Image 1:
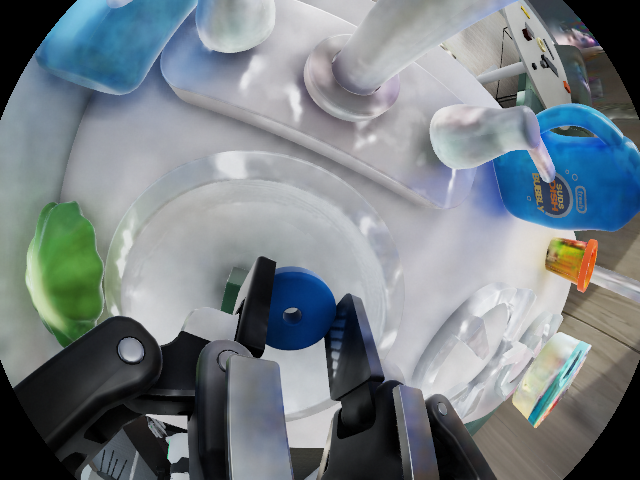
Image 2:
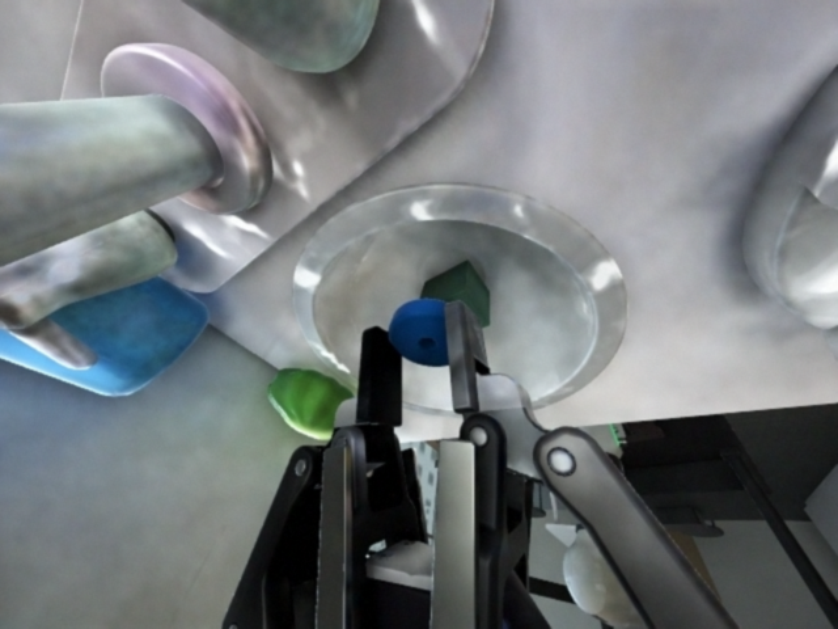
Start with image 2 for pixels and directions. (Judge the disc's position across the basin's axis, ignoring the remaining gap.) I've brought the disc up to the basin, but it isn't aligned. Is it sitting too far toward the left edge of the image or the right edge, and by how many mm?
The left edge, 7.2 mm
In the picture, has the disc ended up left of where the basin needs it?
Yes
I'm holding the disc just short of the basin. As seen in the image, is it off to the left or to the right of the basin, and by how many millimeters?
To the left, 7.2 mm
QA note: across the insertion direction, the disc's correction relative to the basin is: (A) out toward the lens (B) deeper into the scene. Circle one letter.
B
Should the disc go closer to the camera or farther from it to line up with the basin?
Farther
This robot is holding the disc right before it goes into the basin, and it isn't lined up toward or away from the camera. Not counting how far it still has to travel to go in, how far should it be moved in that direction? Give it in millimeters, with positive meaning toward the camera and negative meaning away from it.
-25.5 mm
